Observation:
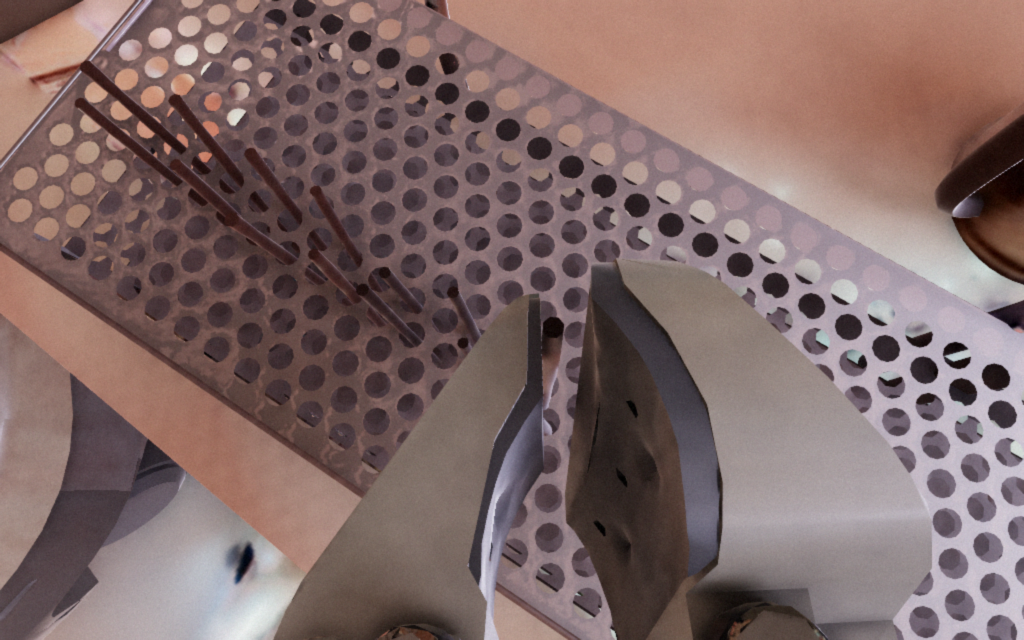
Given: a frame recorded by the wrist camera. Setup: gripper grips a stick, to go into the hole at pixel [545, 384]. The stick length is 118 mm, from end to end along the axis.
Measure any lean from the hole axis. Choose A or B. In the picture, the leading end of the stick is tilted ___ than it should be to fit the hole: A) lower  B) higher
B
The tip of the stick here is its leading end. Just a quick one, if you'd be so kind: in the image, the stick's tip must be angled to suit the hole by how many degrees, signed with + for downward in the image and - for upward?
+2°
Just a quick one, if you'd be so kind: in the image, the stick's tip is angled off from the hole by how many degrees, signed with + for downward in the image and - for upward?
-2°
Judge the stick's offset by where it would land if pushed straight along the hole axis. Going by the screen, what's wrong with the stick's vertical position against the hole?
It's low
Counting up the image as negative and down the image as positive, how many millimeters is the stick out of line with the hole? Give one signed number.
+6.3 mm
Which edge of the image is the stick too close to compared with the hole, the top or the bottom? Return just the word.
bottom
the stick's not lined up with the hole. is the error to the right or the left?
to the left
